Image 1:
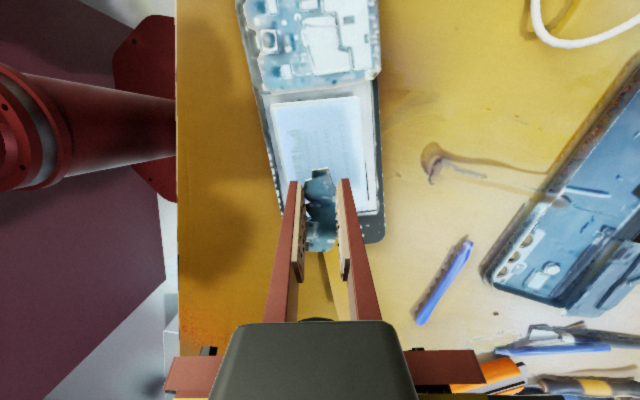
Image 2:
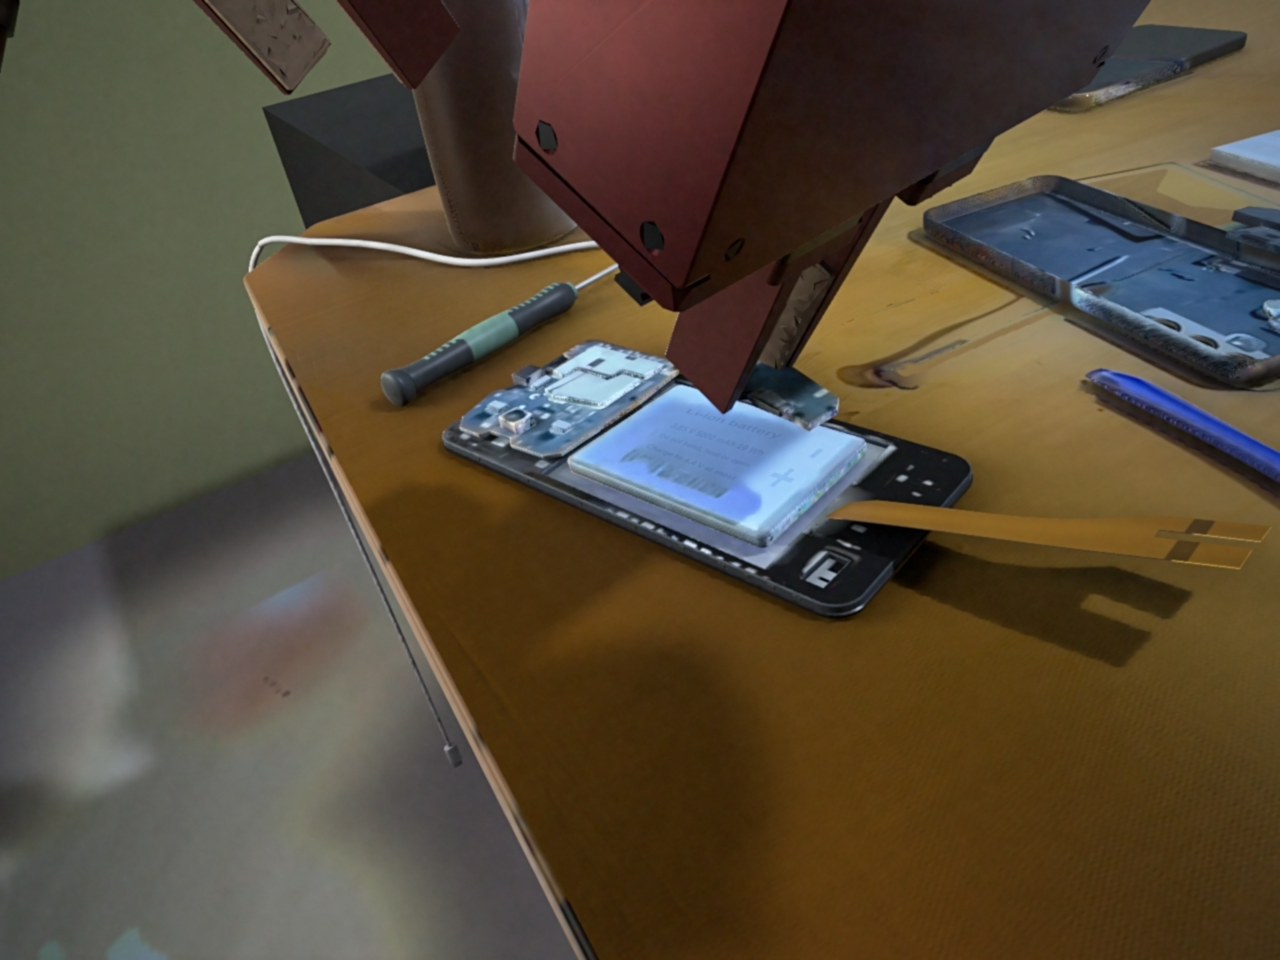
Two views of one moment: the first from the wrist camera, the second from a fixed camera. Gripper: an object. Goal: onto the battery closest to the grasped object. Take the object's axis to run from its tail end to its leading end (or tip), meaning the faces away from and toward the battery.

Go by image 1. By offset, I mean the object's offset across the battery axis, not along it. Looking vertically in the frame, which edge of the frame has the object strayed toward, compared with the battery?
The bottom edge
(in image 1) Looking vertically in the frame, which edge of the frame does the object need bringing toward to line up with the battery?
The top edge
